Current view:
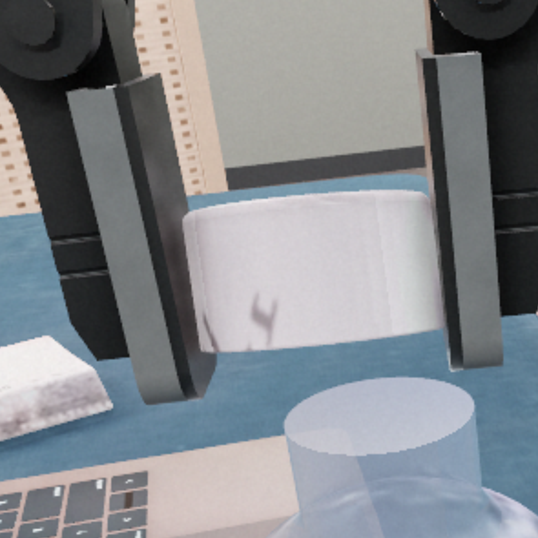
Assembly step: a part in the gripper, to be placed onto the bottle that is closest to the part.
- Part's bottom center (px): (325, 338)
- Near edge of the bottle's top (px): (387, 453)
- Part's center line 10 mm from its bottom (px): (315, 261)
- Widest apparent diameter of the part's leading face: 245 px
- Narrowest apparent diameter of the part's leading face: 11 px
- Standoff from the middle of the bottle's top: 10.9 mm
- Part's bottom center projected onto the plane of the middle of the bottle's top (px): (336, 414)
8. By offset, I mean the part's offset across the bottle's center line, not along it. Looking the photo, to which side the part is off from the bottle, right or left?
Left
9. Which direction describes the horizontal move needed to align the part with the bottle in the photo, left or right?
Right
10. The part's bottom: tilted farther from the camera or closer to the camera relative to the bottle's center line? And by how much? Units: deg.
17° closer
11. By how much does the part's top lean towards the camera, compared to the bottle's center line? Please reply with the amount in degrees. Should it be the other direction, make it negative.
-17
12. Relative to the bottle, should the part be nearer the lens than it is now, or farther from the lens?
Nearer
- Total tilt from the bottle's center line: 17°
